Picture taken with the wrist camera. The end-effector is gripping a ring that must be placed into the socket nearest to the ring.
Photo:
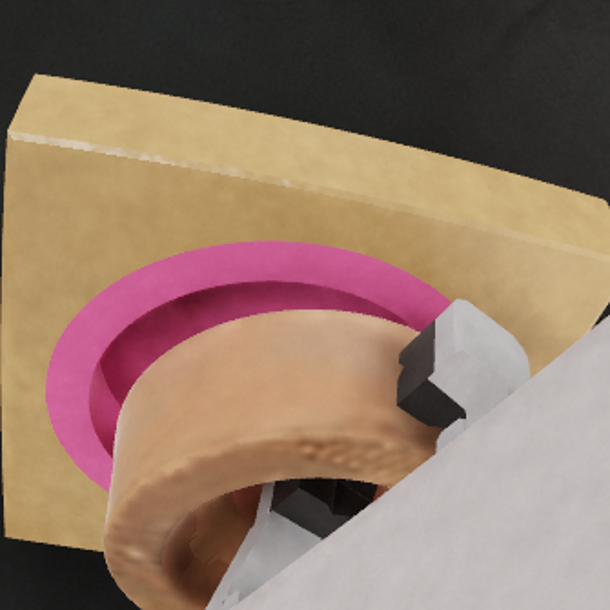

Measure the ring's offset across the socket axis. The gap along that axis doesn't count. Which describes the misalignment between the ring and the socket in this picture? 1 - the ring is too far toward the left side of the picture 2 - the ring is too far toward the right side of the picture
2
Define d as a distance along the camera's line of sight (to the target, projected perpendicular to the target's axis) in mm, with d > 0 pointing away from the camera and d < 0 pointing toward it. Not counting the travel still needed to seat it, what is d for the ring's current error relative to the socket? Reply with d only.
-10.8
